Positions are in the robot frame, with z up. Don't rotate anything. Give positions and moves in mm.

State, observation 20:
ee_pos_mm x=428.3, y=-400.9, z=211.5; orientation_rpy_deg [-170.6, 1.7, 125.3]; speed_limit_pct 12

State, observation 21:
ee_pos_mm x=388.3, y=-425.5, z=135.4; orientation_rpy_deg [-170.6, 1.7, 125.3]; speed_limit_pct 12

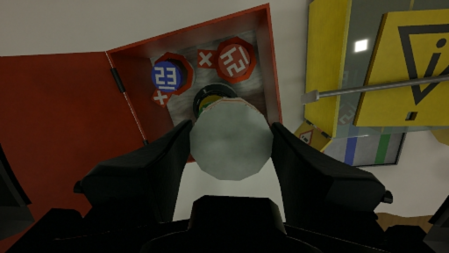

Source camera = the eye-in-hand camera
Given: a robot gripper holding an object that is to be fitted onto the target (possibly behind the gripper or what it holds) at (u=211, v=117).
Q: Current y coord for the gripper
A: -425.5
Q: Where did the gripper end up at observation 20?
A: x=428.3, y=-400.9, z=211.5
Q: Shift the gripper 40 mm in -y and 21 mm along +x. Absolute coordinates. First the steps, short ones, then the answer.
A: Now at x=388.3, y=-425.5, z=135.4
Move by x=21.0, y=-40.0, z=0.0
x: 388.3 + 21.0 = 409.3
y: -425.5 - 40.0 = -465.5
z: 135.4 + 0.0 = 135.4
So: x=409.3, y=-465.5, z=135.4
